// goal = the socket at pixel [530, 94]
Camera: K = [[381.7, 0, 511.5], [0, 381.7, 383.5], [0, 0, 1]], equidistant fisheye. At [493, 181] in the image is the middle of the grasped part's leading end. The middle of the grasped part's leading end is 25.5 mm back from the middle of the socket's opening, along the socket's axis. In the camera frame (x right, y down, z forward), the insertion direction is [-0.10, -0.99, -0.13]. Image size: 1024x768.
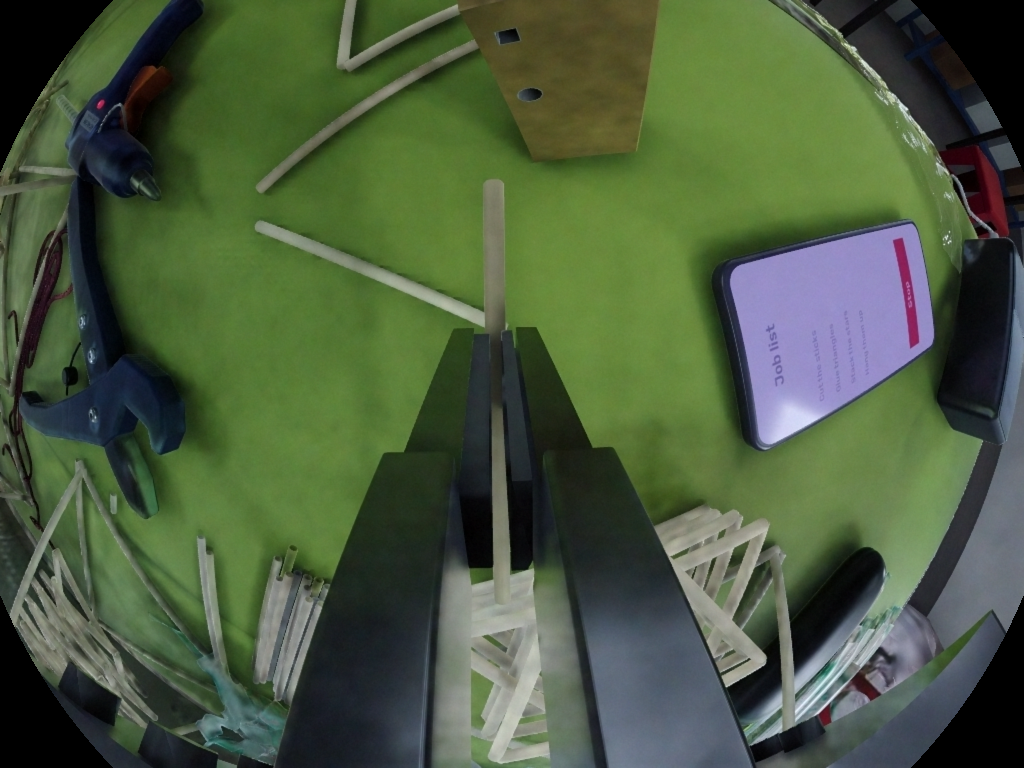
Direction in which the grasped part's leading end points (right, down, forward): [-0.01, -0.98, -0.19]
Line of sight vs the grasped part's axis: 71°
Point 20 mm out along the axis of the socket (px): [540, 164]
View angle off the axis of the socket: 55°
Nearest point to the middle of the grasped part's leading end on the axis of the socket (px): [543, 186]
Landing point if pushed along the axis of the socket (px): [483, 85]
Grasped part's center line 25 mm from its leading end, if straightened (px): [505, 300]
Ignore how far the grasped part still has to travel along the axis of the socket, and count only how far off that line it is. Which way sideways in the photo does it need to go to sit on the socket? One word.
right
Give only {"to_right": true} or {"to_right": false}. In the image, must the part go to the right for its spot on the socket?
{"to_right": true}
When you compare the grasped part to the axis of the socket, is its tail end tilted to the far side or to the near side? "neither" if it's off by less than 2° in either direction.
Far side
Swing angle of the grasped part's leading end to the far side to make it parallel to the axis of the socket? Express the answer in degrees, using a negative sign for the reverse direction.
+3
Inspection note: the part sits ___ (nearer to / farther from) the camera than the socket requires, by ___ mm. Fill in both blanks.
Nearer to, 6.0 mm
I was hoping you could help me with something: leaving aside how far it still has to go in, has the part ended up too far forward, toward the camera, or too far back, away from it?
forward
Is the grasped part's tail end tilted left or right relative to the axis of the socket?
Left
